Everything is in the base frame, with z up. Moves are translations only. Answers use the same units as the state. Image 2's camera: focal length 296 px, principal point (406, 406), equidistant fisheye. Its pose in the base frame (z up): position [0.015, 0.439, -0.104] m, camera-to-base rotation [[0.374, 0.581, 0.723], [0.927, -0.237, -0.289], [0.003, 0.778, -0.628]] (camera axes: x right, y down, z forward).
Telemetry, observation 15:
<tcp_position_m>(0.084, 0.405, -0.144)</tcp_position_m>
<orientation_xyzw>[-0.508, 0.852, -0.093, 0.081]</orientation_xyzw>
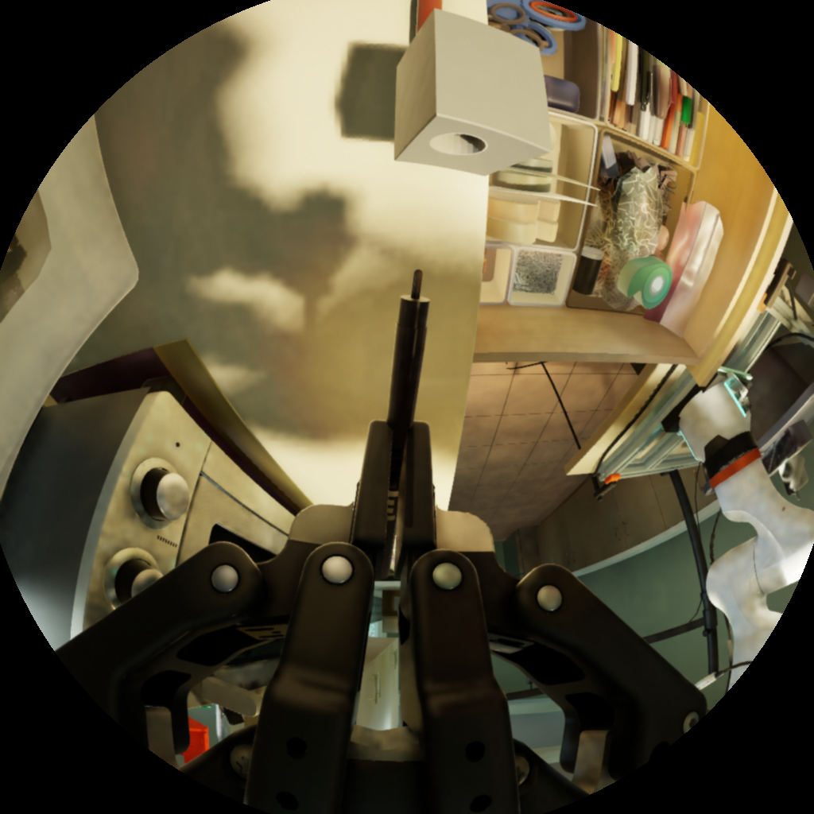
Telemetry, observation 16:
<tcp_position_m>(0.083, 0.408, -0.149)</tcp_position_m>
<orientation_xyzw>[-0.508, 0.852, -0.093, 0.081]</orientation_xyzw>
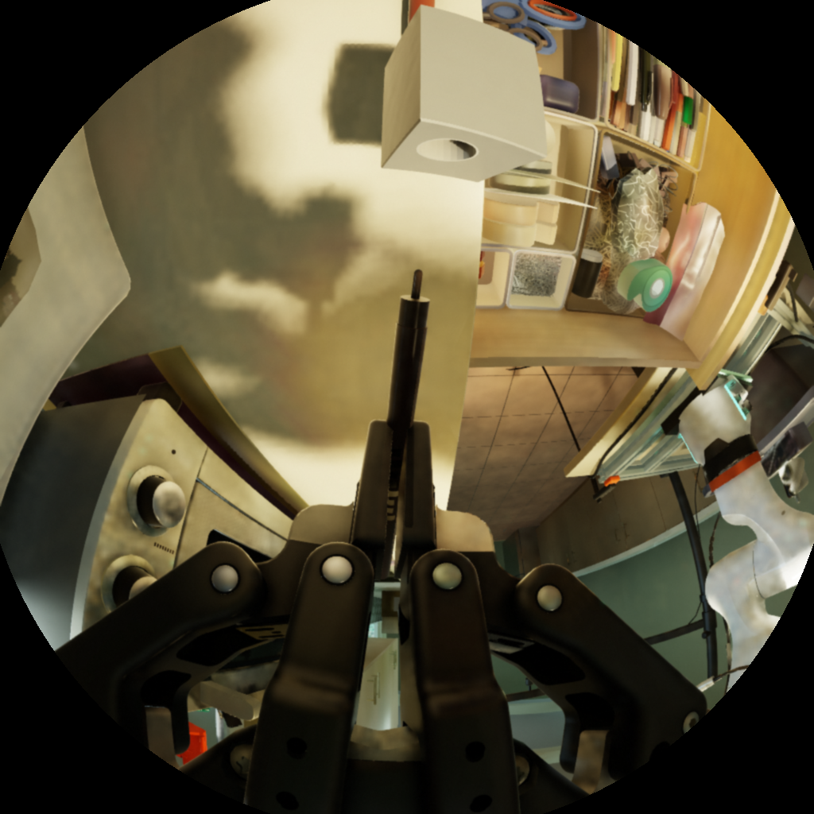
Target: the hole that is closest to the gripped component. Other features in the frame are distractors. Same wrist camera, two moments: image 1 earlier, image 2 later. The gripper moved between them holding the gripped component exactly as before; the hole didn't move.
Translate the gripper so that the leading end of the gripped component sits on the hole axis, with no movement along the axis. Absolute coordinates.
(0.085, 0.413, -0.149)
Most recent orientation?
[-0.508, 0.852, -0.093, 0.081]
